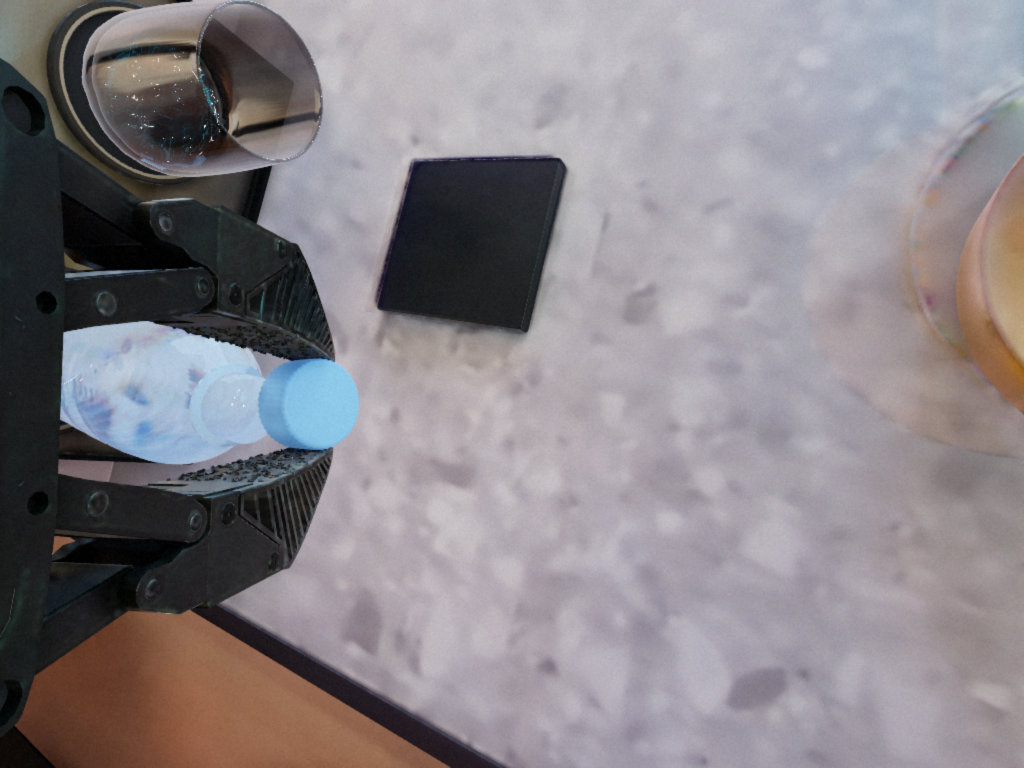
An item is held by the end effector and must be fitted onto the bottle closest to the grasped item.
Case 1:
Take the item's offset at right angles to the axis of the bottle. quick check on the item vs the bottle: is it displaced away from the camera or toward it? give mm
toward the camera, 2.3 mm
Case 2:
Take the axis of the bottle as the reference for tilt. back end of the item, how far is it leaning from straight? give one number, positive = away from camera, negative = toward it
-9°
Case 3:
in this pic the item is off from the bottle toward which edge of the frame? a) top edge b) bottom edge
a
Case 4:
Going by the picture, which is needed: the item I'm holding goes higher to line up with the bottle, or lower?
lower
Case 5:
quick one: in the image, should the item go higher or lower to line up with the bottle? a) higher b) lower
b
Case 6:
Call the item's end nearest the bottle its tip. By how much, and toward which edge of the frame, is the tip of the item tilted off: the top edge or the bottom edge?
9° toward the bottom edge
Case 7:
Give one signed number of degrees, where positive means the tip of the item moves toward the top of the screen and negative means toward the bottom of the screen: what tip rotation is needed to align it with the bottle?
9
